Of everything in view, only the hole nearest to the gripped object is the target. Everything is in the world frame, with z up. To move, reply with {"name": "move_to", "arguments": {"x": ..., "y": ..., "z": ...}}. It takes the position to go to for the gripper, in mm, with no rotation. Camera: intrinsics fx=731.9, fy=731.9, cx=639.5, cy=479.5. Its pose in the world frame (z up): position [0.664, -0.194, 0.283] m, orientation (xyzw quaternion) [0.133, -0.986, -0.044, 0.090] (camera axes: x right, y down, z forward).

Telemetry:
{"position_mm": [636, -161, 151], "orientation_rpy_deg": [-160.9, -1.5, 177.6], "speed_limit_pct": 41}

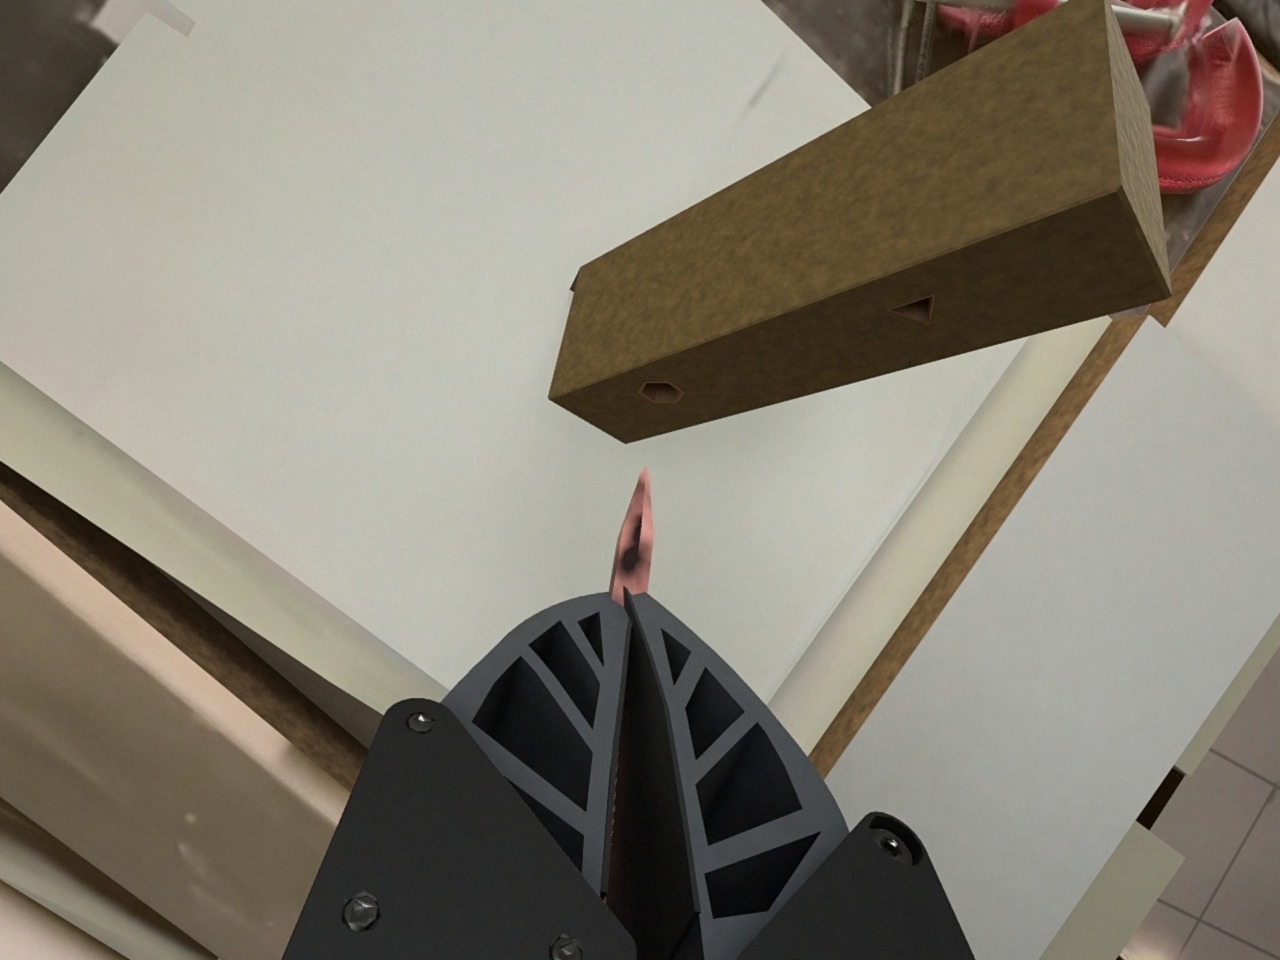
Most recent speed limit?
41%
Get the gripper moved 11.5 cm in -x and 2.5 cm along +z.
{"name": "move_to", "arguments": {"x": 521, "y": -161, "z": 176}}
